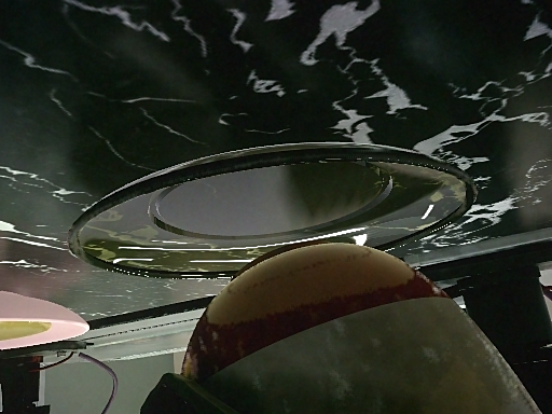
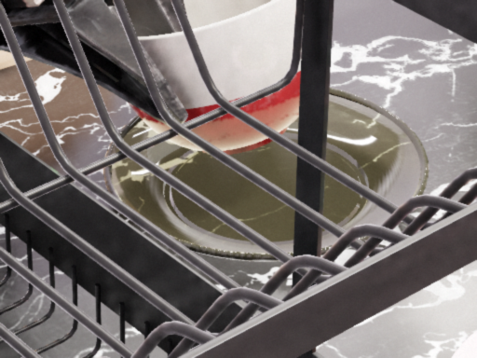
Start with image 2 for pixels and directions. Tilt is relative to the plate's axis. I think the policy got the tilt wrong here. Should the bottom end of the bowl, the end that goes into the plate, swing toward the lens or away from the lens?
away
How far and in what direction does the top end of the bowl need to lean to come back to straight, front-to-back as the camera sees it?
10° toward the camera
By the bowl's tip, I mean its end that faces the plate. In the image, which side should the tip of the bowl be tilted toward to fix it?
Left
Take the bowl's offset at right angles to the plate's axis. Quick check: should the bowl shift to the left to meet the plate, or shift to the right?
It should shift to the right.
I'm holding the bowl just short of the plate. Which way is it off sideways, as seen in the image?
Left.
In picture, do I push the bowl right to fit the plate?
Yes
